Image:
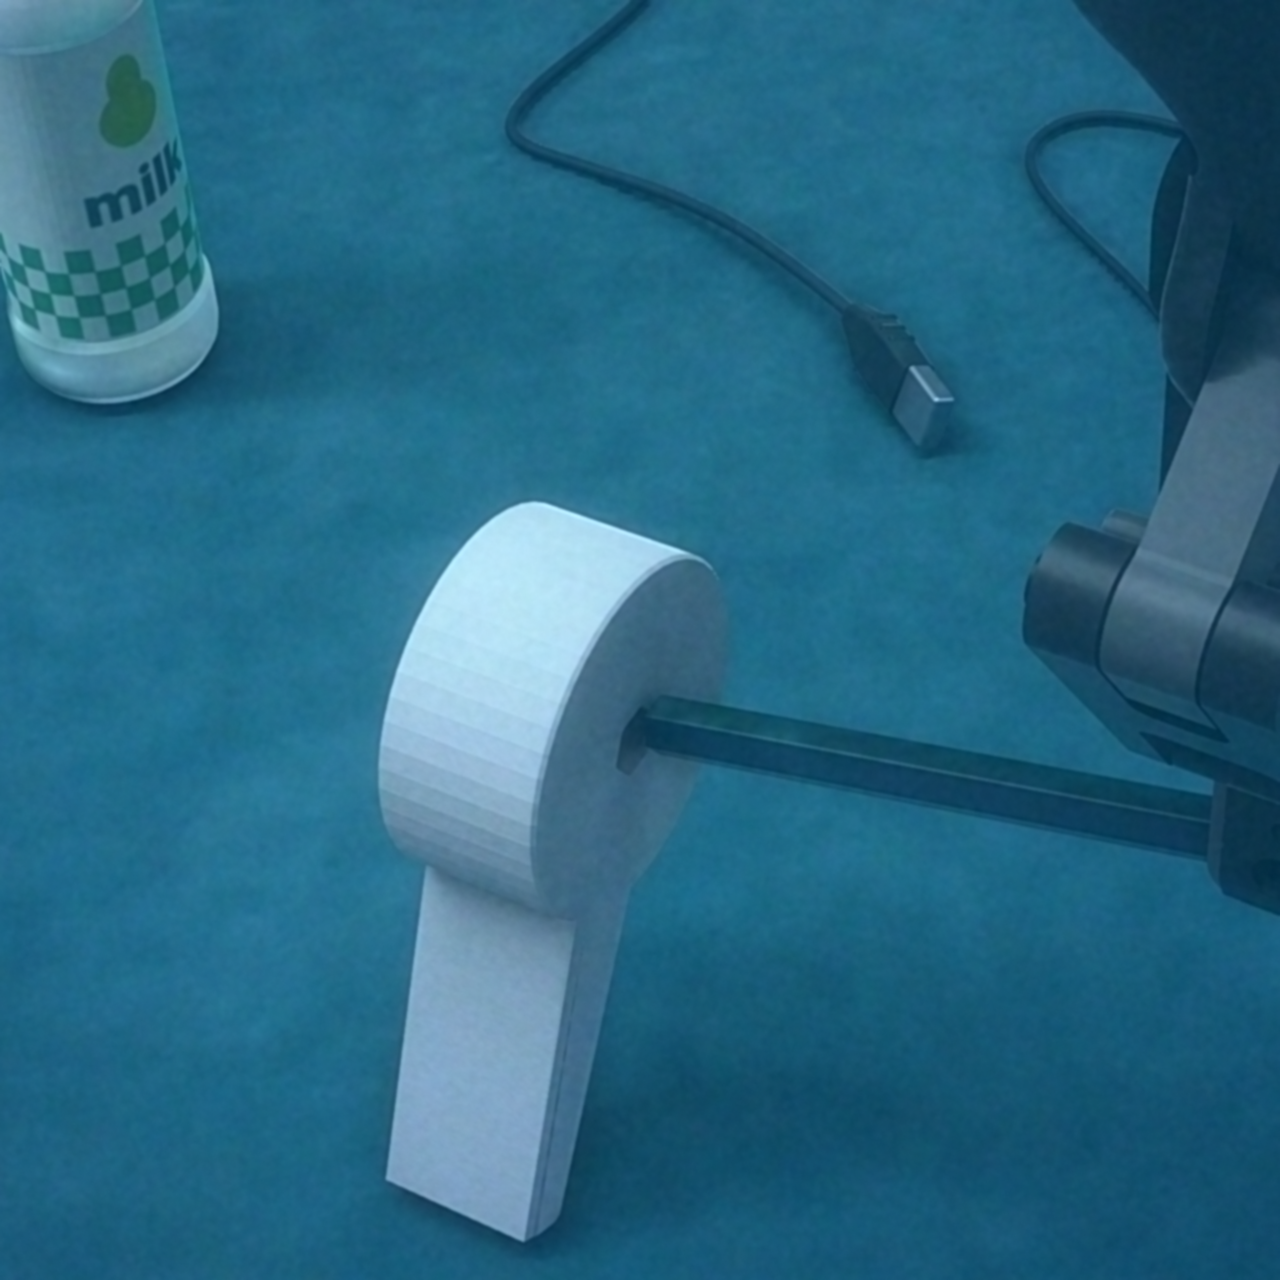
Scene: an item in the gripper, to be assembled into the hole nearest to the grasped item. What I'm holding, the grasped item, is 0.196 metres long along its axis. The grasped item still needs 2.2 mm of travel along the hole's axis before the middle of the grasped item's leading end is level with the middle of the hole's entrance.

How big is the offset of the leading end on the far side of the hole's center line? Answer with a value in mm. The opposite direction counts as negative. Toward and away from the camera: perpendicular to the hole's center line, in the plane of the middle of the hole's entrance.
0

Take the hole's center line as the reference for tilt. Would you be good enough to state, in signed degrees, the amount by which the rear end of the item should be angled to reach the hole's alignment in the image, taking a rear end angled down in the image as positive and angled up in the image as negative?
+8.0°

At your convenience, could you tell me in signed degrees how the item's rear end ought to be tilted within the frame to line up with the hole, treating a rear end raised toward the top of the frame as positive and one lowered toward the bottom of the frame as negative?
-8.0°

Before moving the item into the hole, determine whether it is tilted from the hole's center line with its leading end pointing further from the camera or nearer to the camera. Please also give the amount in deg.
Further, 10.3°

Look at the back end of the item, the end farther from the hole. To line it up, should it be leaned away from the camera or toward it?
Away
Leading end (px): x=659, y=724
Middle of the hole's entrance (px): x=636, y=740
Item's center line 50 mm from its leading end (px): x=986, y=786
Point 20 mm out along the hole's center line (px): x=766, y=788
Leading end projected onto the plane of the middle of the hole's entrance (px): x=645, y=719
